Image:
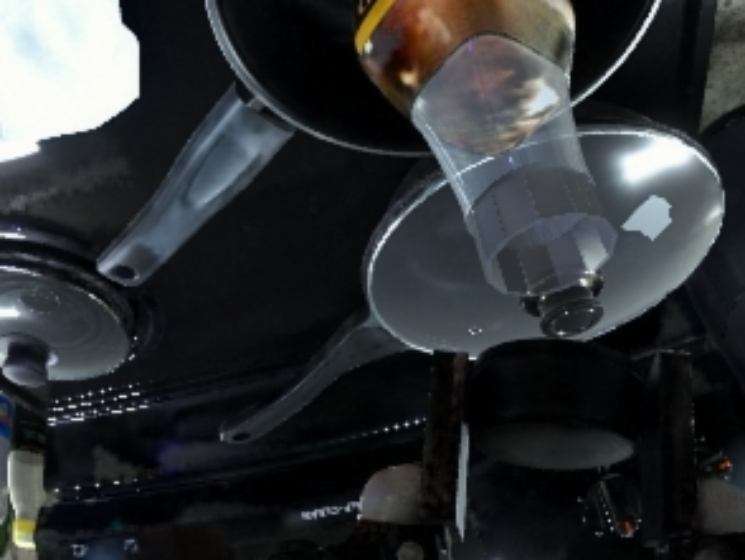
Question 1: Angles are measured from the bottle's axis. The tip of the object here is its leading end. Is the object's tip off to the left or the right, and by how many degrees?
The right, 19°

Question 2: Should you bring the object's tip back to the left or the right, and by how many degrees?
The left, 19°

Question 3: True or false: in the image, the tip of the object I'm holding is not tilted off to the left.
True

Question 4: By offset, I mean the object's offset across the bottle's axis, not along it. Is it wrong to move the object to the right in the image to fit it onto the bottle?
No

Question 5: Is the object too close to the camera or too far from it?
Too far

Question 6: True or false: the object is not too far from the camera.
False

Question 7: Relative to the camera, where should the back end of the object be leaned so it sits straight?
Away from the camera

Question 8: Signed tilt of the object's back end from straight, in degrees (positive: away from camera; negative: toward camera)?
-5°

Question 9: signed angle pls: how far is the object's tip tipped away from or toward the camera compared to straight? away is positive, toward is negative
+5°
